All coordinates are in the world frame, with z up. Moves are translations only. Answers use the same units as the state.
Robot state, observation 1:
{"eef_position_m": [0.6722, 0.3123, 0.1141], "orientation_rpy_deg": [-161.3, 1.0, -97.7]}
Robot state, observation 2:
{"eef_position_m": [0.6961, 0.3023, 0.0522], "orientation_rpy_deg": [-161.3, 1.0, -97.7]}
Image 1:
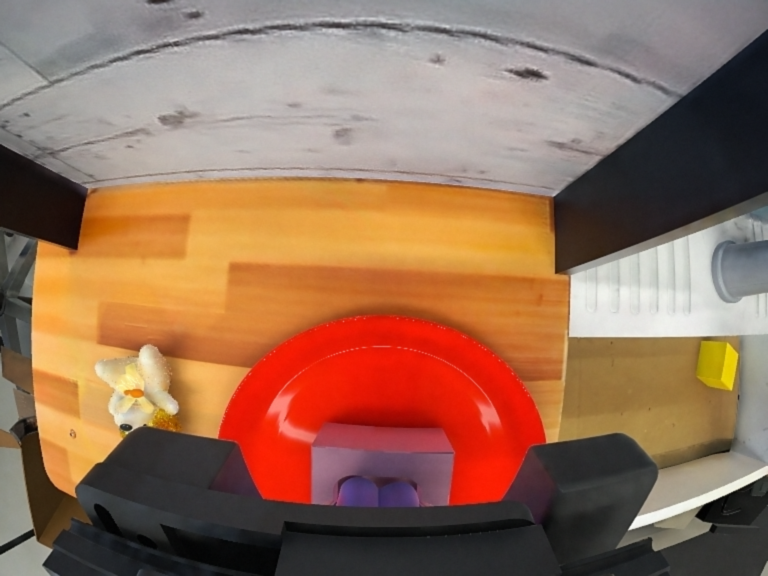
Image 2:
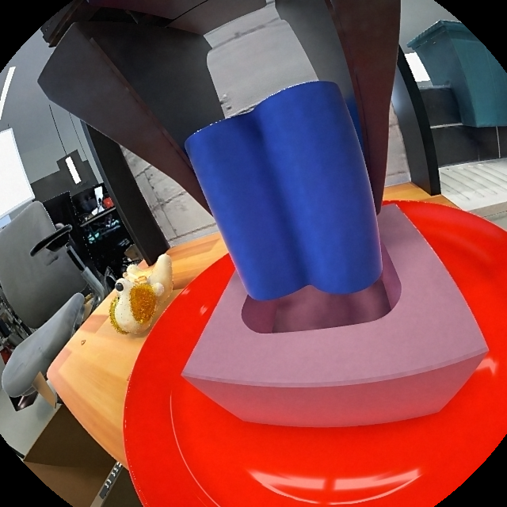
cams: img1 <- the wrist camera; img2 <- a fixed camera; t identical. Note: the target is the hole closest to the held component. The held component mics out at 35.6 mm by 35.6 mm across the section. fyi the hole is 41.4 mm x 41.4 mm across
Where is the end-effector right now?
[0.6961, 0.3023, 0.0522]
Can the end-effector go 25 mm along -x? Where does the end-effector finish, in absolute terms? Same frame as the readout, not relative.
[0.6711, 0.3023, 0.0522]
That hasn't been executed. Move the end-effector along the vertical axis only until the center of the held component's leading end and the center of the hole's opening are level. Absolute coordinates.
[0.6961, 0.3023, 0.0494]
